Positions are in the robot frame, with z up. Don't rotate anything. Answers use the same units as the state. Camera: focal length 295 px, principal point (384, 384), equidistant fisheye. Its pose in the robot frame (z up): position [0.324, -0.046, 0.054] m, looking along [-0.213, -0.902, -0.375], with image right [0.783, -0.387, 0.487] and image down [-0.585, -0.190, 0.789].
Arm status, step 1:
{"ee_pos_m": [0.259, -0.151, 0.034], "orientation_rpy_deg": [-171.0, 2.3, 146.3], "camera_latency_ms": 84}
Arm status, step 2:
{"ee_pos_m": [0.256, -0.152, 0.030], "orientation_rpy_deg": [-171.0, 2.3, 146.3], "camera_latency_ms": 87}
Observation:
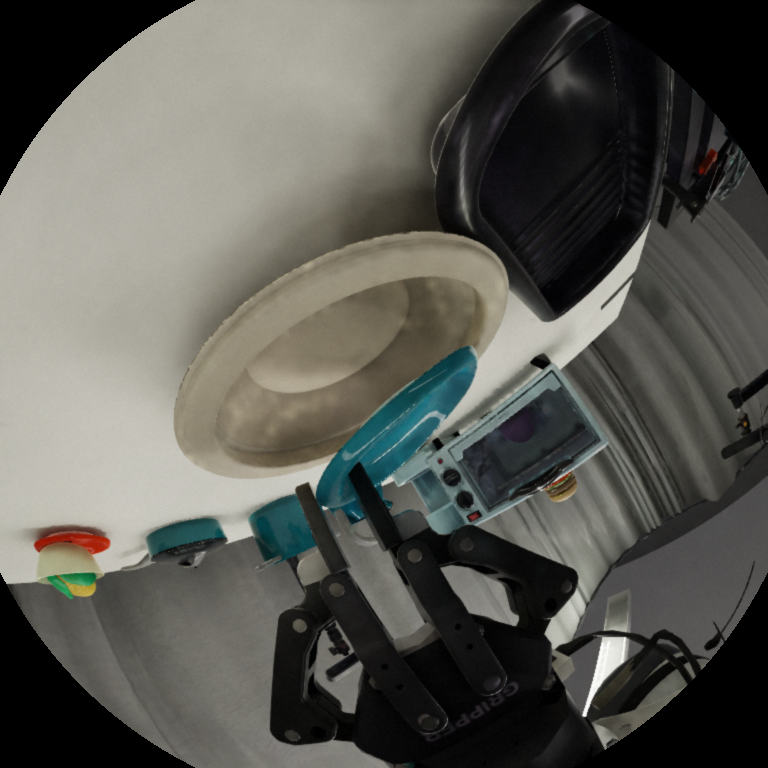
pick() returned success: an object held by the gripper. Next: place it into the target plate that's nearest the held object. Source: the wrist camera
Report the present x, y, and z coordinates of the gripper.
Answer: [0.256, -0.152, 0.030]

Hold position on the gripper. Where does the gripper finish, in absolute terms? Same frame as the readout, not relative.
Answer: [0.256, -0.152, 0.030]
